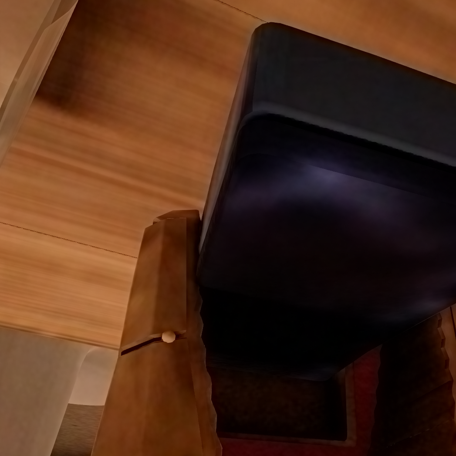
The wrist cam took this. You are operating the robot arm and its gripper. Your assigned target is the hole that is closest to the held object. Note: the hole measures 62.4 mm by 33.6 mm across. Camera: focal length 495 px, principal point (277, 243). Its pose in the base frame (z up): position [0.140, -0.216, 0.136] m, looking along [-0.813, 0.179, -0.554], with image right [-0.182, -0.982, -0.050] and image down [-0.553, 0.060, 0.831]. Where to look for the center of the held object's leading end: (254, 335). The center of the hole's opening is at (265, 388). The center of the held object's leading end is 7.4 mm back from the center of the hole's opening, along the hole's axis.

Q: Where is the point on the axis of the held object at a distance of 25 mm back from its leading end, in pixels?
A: (271, 314)
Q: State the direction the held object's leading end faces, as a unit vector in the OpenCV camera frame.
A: [-0.27, 0.44, 0.86]
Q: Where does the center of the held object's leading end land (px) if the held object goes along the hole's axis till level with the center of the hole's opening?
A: (252, 342)
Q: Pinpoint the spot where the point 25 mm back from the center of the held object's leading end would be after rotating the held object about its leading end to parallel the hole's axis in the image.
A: (262, 306)
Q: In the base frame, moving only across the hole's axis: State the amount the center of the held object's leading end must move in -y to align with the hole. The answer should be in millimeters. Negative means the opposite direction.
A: 6.0
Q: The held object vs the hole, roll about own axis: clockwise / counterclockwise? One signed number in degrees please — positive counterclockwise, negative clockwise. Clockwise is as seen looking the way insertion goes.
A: 0
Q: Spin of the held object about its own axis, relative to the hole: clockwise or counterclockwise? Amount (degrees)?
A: 0 degrees
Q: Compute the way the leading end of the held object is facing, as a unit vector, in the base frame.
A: [-0.89, 0.45, -0.09]
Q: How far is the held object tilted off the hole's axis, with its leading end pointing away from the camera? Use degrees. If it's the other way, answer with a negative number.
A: 3
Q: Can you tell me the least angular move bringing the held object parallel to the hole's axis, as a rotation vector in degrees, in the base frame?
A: [2, 5, 8]
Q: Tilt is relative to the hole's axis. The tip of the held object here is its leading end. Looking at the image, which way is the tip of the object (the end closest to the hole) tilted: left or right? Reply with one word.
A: left
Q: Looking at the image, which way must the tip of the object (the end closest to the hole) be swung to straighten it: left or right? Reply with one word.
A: right
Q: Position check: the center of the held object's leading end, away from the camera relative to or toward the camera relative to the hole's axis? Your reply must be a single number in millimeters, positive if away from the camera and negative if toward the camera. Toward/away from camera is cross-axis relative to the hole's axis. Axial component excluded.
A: 15.7
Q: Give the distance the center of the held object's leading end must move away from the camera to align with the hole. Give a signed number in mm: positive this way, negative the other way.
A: -15.7
